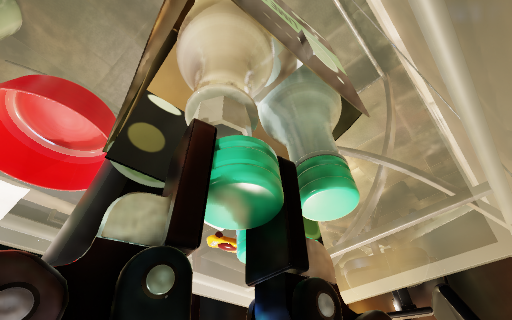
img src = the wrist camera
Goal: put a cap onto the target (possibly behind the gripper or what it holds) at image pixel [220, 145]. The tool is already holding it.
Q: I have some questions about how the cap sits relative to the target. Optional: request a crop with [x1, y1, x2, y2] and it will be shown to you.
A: [110, 70, 300, 260]
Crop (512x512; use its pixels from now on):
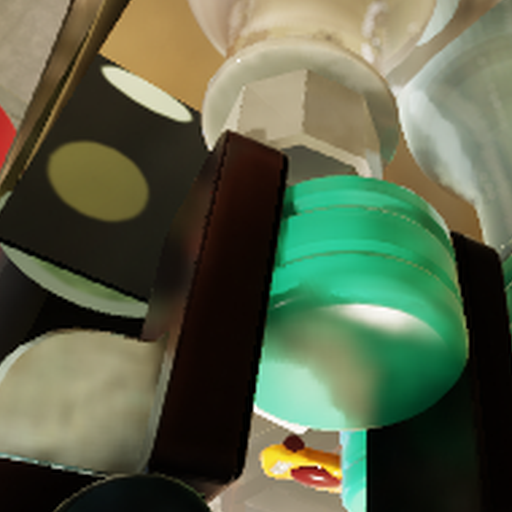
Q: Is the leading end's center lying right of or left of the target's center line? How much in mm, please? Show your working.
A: Leading end at (345, 257), target at (297, 204)
Gap along the axis ≈ 3.8 mm
Pushed straight on, it lands at (345, 234)
Its miss has a component of 49.1 px right
Scale that way ≈ 8.34 px/mm
Offset = 49.1 / 8.34 = 5.9 mm
=> right, 5.9 mm
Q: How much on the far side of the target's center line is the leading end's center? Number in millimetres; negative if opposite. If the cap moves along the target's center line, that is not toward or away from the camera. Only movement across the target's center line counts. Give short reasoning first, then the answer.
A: Leading end at (345, 257), target at (297, 204)
Gap along the axis ≈ 3.8 mm
Pushed straight on, it lands at (345, 234)
Its miss has a component of 28.8 px away from the camera
Scale that way ≈ 6.08 px/mm
Offset = 28.8 / 6.08 = 4.7 mm
=> 4.7
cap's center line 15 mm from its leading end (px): (347, 359)
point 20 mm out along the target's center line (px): (288, 341)
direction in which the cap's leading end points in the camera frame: [-0.06, -0.70, 0.72]
